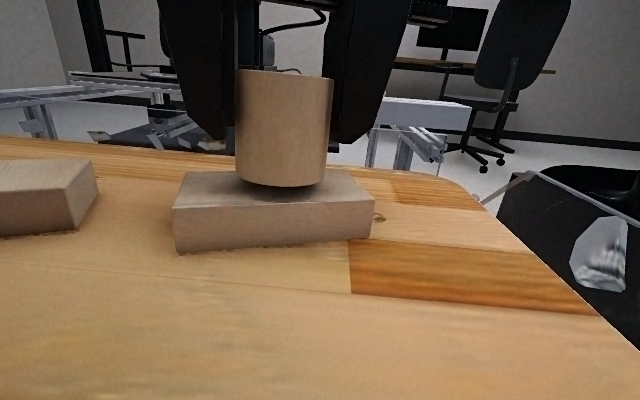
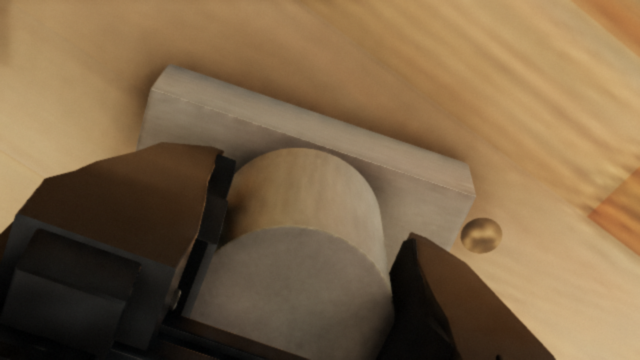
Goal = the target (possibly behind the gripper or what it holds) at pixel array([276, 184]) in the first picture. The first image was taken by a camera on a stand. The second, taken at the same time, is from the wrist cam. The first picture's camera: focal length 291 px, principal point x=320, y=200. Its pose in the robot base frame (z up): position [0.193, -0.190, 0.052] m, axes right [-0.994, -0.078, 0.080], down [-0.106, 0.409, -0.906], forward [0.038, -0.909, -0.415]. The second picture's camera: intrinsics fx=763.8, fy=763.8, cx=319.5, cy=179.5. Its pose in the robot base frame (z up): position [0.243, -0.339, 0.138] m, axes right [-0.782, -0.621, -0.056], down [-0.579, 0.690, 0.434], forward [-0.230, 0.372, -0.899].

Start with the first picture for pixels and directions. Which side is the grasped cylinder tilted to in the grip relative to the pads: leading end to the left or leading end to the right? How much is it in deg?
0 degrees
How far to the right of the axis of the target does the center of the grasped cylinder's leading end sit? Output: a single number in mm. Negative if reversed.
+1.5
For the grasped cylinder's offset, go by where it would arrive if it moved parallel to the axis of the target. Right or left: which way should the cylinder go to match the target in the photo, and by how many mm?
Left, 1.5 mm
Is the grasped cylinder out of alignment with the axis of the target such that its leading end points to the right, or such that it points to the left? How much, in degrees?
left, 1 degree
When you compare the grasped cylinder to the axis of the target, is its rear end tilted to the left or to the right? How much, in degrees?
right, 1 degree
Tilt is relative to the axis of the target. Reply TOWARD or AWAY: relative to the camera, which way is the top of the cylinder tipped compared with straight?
AWAY
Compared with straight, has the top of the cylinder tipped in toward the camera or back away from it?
It has tipped 4 degrees back away from the camera.
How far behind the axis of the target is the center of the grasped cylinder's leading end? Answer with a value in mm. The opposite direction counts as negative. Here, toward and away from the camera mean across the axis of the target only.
+0.5
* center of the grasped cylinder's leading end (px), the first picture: x=281, y=172
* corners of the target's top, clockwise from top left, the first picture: x=184, y=171, x=345, y=169, x=376, y=199, x=169, y=208
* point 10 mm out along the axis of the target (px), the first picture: x=277, y=155
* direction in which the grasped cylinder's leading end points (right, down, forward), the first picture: [-0.09, 0.93, 0.35]
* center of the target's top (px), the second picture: x=291, y=212
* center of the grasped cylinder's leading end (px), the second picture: x=298, y=224
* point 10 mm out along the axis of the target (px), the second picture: x=286, y=240
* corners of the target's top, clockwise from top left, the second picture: x=149, y=87, x=478, y=196, x=417, y=322, x=114, y=227
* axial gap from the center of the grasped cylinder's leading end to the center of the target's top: 4.0 mm
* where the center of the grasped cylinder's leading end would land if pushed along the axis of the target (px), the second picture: x=300, y=213
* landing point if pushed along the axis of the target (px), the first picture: x=280, y=184
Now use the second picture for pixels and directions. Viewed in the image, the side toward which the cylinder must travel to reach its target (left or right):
Left
